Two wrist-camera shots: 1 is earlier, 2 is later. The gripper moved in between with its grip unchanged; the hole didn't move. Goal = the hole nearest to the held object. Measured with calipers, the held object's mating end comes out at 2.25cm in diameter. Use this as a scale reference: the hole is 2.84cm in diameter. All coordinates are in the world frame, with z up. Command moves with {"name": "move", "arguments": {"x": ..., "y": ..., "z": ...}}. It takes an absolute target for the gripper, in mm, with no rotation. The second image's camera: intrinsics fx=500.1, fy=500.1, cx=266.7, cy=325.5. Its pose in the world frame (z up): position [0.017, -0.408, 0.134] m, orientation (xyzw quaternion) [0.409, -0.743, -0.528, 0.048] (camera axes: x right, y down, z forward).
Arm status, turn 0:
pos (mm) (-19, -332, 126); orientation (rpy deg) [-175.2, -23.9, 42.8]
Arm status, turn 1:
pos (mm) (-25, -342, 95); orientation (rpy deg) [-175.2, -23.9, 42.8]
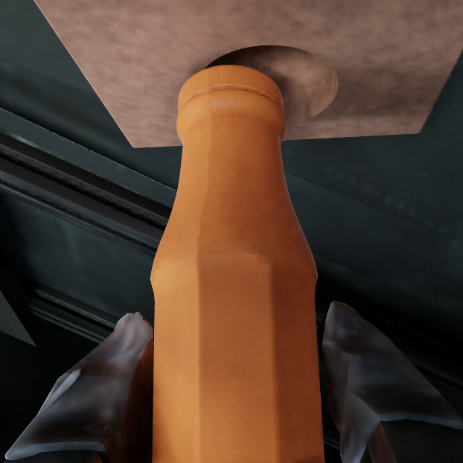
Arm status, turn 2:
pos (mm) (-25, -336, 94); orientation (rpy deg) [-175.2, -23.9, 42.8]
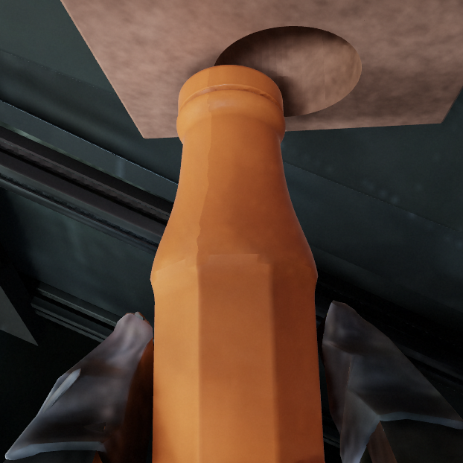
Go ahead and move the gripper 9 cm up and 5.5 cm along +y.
{"name": "move", "arguments": {"x": -25, "y": -281, "z": 184}}
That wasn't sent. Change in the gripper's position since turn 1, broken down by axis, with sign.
(0, 6, -1)
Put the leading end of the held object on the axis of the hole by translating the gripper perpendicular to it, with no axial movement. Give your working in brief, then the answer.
Now at (-25, -336, 94)
Move by (-6, -8, -4)
x: -25 - 6 = -31
y: -336 - 8 = -344
z: 94 - 4 = 90
Answer: {"name": "move", "arguments": {"x": -31, "y": -344, "z": 90}}
